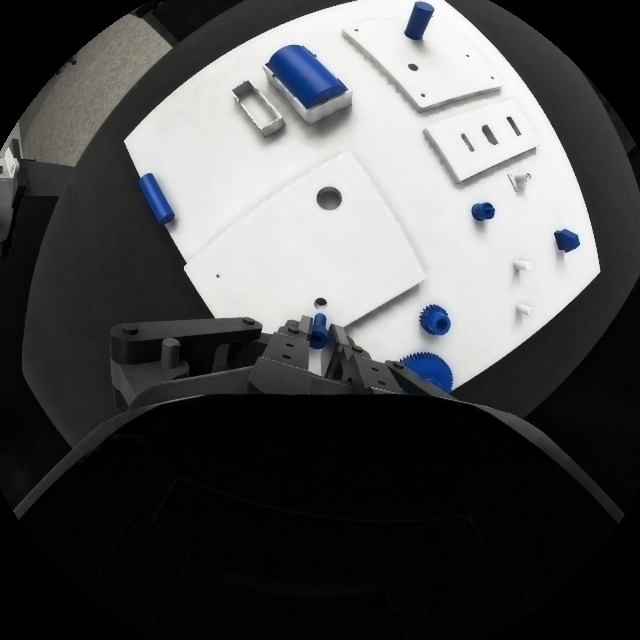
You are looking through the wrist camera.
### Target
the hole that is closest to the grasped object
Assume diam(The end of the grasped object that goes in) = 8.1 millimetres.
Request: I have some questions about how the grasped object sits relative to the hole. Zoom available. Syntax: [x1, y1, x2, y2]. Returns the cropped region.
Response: [270, 270, 370, 370]
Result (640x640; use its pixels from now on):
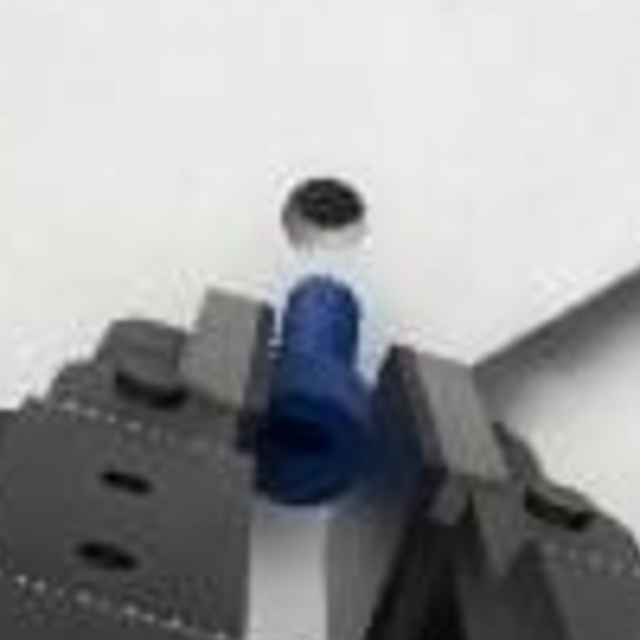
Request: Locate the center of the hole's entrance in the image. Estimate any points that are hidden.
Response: x=324, y=219
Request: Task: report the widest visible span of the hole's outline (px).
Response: 83 px
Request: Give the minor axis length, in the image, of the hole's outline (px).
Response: 80 px
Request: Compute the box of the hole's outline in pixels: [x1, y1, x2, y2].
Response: [282, 178, 365, 259]
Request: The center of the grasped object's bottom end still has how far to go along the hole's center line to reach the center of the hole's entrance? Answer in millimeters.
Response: Unclear when looking along the axis: about 0 to 13 mm. A side view would settle it.
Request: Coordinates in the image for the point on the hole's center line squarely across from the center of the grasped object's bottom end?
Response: x=319, y=238
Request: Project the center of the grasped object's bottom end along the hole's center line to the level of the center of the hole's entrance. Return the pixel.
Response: x=327, y=287
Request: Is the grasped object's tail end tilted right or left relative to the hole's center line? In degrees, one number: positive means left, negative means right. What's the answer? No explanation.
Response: 1.4
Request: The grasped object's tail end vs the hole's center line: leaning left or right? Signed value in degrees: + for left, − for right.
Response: 1.4
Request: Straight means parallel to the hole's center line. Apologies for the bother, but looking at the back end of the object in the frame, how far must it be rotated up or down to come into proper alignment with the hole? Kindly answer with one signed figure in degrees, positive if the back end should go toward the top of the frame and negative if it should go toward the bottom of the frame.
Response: +10.4°
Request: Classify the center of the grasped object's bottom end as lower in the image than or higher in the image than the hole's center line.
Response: lower
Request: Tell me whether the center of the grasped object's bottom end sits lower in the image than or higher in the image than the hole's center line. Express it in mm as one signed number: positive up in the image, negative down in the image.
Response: -8
